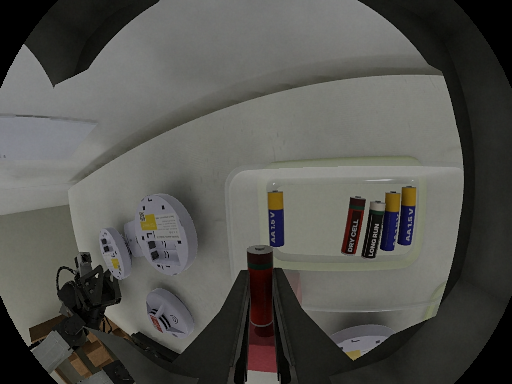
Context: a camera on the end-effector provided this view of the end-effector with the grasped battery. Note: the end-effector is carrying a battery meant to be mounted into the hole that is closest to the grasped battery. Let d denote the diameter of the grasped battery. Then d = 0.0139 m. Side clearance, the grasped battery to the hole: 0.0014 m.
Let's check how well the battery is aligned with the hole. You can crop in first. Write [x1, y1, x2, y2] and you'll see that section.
[180, 230, 320, 370]
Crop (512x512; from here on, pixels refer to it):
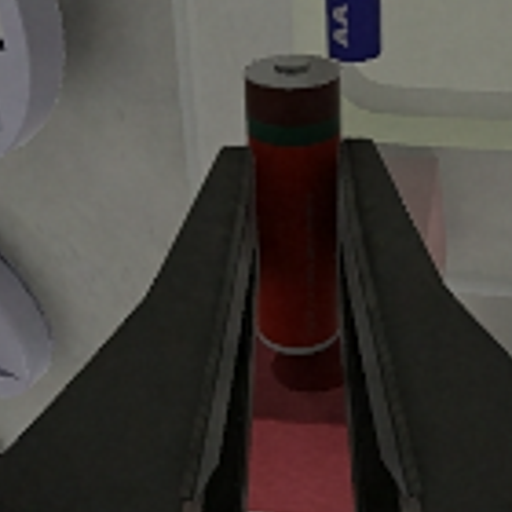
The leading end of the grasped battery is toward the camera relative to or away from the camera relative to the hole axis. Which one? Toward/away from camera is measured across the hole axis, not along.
Toward
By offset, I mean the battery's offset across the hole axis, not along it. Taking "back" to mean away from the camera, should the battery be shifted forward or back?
back
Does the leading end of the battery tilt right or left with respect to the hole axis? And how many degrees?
7.8 degrees left
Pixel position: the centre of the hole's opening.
[317, 361]
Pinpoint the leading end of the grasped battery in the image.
[298, 328]
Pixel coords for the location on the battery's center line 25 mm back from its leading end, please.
[296, 211]
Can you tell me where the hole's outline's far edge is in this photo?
[311, 334]
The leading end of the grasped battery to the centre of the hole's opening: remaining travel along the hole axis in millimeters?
11.8 mm
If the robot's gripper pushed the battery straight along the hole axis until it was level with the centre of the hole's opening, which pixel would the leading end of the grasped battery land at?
[309, 374]
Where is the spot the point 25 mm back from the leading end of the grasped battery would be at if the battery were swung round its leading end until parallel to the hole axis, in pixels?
[273, 210]
